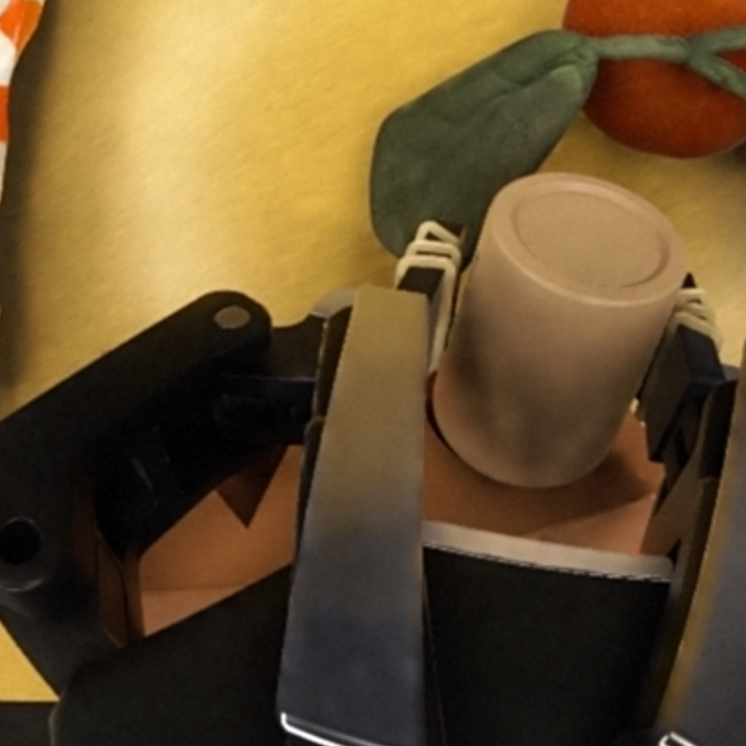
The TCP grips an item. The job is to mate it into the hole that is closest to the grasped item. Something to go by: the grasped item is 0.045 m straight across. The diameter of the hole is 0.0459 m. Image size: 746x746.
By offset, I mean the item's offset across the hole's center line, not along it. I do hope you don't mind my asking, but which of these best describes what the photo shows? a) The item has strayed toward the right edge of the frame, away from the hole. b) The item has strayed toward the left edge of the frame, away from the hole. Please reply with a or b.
a

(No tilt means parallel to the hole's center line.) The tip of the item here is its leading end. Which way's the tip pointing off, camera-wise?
Away from the camera.

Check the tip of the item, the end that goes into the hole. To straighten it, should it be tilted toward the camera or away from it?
Toward the camera

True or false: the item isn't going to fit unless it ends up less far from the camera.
False

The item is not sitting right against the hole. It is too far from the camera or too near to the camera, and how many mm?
Too near to the camera, by 5.1 mm.
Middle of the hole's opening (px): [513, 406]
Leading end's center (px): [527, 403]
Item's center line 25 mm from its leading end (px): [553, 336]
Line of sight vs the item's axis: 36.2°
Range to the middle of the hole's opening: 14.3 cm
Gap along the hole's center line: 7.5 mm
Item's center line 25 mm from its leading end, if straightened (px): [555, 324]
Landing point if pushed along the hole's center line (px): [520, 423]
